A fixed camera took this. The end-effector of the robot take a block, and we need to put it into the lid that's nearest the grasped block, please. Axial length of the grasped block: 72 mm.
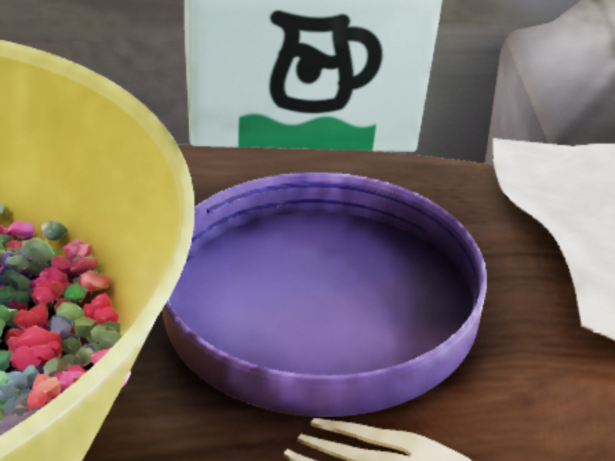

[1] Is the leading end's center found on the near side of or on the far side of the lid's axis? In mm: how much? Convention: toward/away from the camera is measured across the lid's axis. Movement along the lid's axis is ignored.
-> 7.2 mm to the near side
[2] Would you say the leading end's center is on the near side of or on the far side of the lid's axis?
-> near side
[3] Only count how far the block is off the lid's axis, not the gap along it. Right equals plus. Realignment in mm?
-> 7.8 mm
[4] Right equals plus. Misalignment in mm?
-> -7.8 mm
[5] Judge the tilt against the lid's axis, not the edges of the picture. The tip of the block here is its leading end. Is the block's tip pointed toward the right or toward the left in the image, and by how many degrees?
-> Toward the left, 4°
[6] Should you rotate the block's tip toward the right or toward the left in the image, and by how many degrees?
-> Toward the right, 4°
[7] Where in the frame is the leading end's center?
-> (295,93)
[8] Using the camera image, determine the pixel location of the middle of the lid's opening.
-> (324,262)
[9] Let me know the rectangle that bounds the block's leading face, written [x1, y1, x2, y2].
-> [184, 38, 416, 153]
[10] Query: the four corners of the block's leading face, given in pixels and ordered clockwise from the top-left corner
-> (184,38), (382,48), (416,153), (187,148)
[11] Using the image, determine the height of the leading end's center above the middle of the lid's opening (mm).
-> 57.9
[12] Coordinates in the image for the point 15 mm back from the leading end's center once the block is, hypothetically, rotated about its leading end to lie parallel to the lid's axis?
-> (294,35)
